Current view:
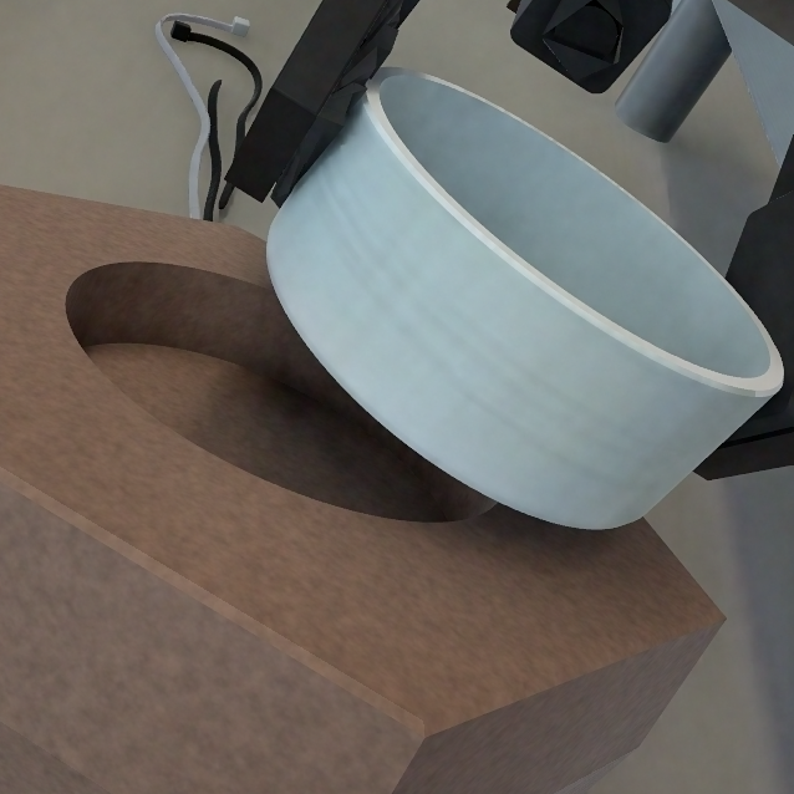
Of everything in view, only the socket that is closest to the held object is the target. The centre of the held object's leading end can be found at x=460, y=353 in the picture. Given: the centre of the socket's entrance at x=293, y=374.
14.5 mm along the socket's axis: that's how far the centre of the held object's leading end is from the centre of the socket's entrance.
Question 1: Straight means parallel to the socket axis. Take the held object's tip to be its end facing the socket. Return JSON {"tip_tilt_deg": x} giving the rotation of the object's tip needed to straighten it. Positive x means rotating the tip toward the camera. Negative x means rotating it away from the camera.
{"tip_tilt_deg": 8}
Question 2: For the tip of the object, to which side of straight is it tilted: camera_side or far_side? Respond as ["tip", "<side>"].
["tip", "far_side"]
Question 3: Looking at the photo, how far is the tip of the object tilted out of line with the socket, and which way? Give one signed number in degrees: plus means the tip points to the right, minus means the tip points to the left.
-9°
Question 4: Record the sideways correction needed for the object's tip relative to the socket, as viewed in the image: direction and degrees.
Right, 9°
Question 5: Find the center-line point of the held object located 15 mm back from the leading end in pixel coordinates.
x=521, y=278
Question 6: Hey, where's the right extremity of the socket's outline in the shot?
x=505, y=482
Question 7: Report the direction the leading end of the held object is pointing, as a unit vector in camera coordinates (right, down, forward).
[-0.51, 0.74, 0.44]
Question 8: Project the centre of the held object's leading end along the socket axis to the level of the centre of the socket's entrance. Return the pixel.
x=418, y=434
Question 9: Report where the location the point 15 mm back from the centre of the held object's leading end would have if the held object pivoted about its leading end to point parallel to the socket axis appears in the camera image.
x=507, y=265
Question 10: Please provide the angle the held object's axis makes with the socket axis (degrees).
12°
